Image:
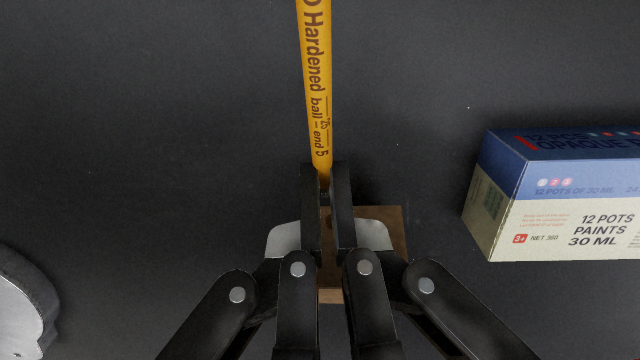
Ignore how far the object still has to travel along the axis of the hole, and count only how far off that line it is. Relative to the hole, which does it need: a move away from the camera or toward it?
away

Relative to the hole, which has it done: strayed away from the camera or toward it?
toward

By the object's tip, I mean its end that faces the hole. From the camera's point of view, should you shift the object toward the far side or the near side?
The far side

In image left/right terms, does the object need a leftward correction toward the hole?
No

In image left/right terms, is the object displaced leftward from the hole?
Yes

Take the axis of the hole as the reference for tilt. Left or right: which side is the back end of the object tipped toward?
Right

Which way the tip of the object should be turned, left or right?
It should be turned to the right.
